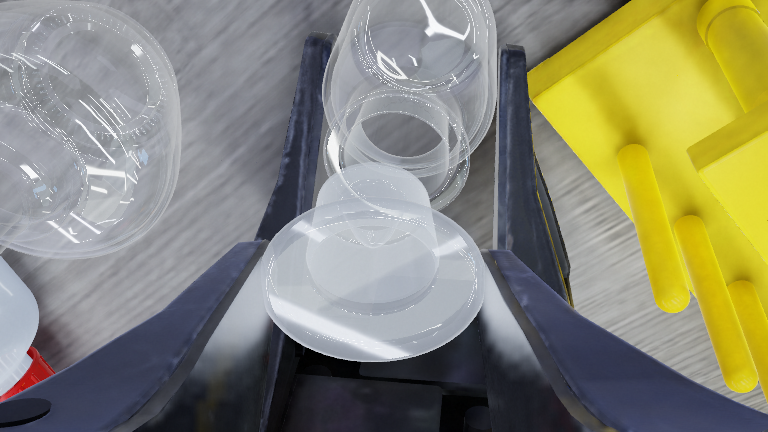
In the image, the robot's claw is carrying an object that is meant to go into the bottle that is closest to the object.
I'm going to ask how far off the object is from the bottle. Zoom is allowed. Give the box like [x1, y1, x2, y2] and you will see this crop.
[150, 0, 580, 430]
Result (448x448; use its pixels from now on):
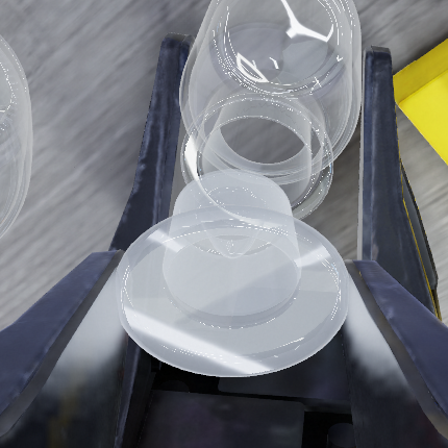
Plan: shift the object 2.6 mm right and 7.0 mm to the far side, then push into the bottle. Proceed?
No. Swing the object's back end 8° left and 7° to the near side, pivoting on its leading end. Then make that move, and push it straight in.
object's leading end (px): (232, 214)
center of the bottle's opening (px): (255, 168)
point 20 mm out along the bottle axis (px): (245, 219)
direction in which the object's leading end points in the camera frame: [-0.01, -0.68, 0.74]
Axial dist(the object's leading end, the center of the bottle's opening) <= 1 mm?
no
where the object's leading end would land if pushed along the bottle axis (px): (249, 137)
